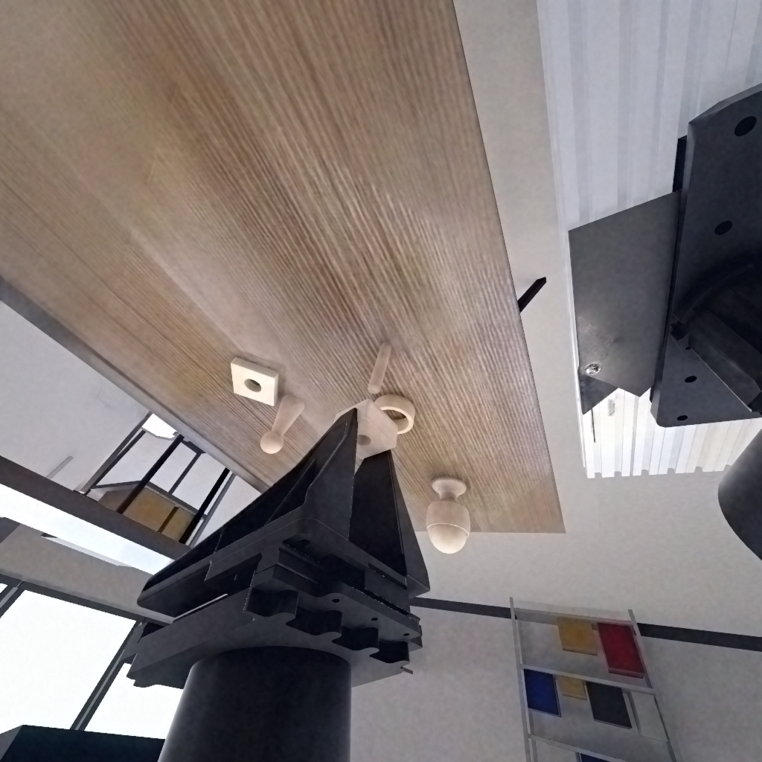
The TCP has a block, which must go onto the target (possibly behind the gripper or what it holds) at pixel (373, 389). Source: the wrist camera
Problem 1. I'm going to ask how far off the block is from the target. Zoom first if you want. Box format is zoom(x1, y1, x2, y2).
zoom(320, 370, 420, 470)
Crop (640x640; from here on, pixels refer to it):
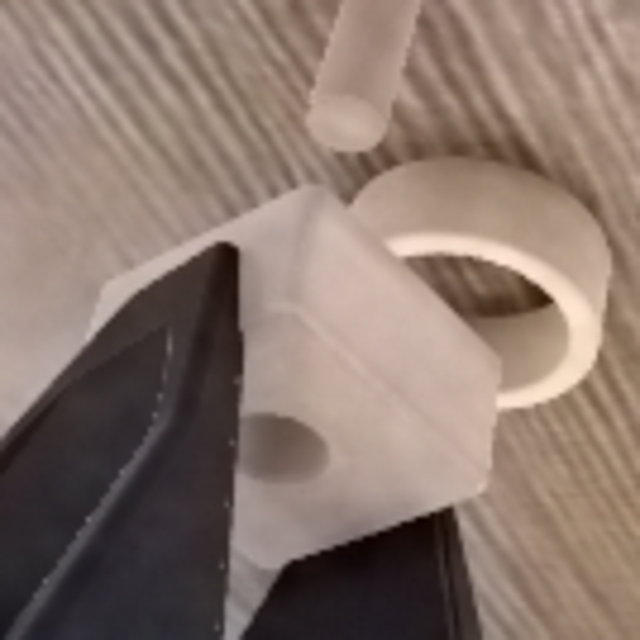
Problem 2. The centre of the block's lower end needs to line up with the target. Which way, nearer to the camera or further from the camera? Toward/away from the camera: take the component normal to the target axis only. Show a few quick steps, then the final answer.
Leading end at x=304, y=324, target at x=344, y=126
Gap along the axis ≈ 25.2 mm
Pushed straight on, it lands at x=356, y=144
Its miss has a component of 14.3 px further from the camera
Scale that way ≈ 6.34 px/mm
Offset = 14.3 / 6.34 = 2.3 mm
Answer: nearer
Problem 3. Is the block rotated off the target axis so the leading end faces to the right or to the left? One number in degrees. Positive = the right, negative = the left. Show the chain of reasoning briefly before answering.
Leading end at x=304, y=324
10 mm back along its center line: x=287, y=403
If it were straight, that would be at x=281, y=405
The difference has a component of 5.1 px to the right
At about 10.6 px/mm, that's 5.1 / 10.6 = 0.5 mm
Its back end leans asin(0.5 / 10) = 3° that way, so its leading end points to the left
Answer: -3
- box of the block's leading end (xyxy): [96, 176, 511, 452]
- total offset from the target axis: 2.8 mm
